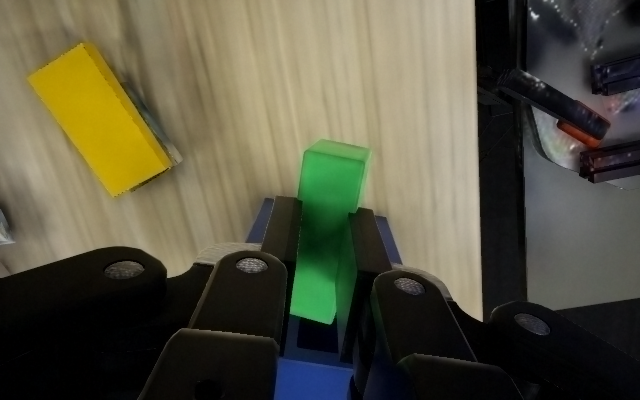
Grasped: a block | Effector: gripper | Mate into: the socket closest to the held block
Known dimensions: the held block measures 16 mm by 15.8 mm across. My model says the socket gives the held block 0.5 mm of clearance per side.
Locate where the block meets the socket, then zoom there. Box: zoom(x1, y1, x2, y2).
zoom(170, 100, 470, 400)
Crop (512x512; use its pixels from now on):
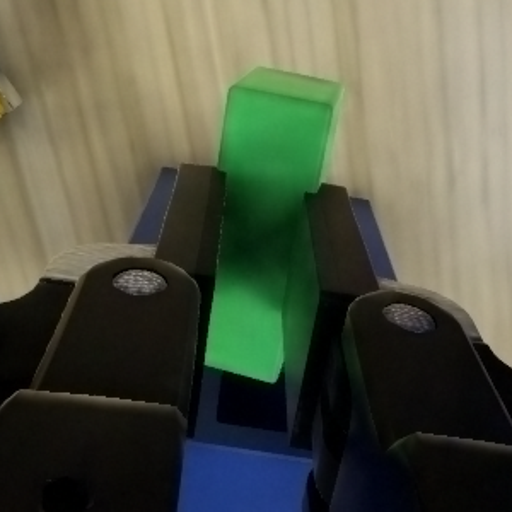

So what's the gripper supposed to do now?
Roll the block 13° anticlockwise, as seen from its back end. Move the block 6 mm to the right and 1 mm nearer to the camera. Then guide it straight in.

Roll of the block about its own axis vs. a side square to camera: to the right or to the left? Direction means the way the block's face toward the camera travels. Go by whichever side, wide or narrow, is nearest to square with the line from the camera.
Left

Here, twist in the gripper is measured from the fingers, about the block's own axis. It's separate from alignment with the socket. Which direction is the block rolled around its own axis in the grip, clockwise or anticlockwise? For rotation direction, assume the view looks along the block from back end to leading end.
Clockwise

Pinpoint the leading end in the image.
(241, 349)

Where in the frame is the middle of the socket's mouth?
(265, 397)

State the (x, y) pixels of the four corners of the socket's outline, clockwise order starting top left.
(222, 362), (309, 376), (314, 437), (215, 422)

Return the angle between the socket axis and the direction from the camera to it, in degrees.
53

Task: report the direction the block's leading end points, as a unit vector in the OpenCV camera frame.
[-0.16, 0.93, 0.33]

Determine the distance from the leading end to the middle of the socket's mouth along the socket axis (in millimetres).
8

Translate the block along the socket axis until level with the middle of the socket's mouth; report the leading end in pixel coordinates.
(234, 386)

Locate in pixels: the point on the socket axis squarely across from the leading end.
(273, 360)
